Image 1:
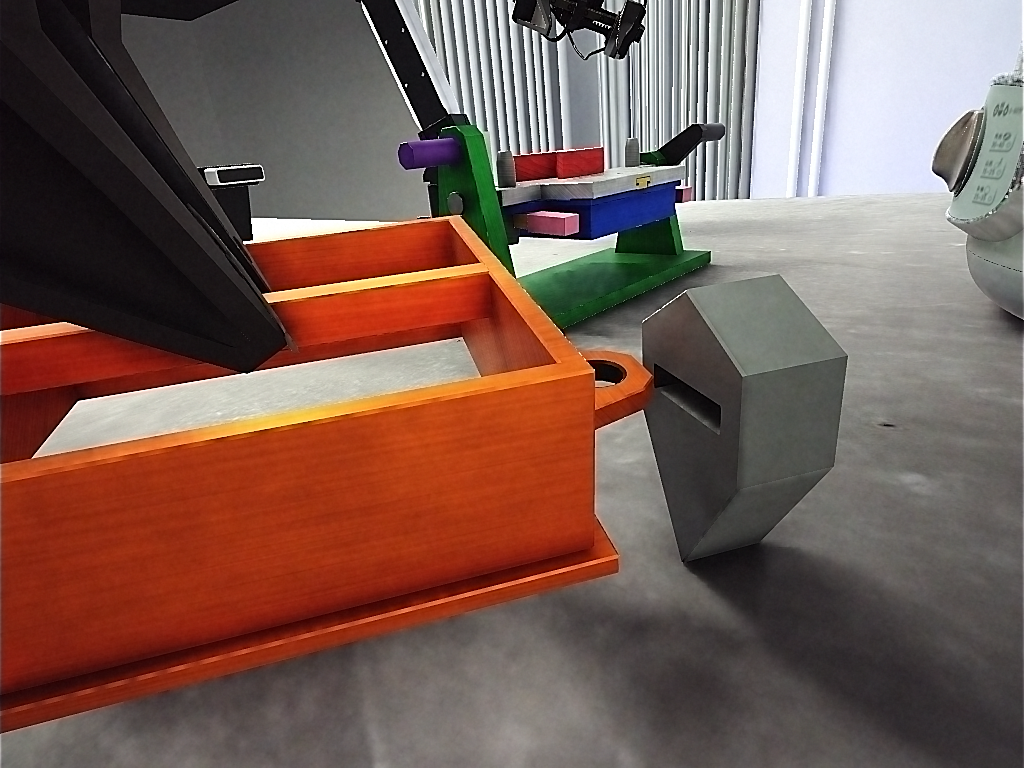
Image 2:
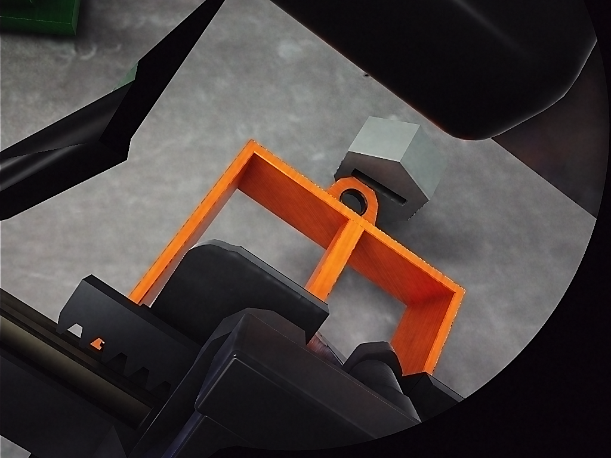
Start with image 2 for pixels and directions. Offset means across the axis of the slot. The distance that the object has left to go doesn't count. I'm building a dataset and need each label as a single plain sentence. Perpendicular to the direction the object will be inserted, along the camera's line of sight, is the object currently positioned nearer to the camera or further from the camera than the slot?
It is positioned nearer to the camera.
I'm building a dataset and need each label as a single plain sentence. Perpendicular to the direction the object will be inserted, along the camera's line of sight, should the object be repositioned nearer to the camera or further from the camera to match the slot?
It should be repositioned further from the camera.
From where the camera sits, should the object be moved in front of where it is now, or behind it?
behind
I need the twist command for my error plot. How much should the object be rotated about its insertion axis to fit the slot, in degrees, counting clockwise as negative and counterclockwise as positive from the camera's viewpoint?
7°
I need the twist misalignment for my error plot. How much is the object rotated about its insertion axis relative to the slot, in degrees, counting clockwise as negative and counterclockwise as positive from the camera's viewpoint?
-7°
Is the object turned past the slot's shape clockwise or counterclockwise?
clockwise
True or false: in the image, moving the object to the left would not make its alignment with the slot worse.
False
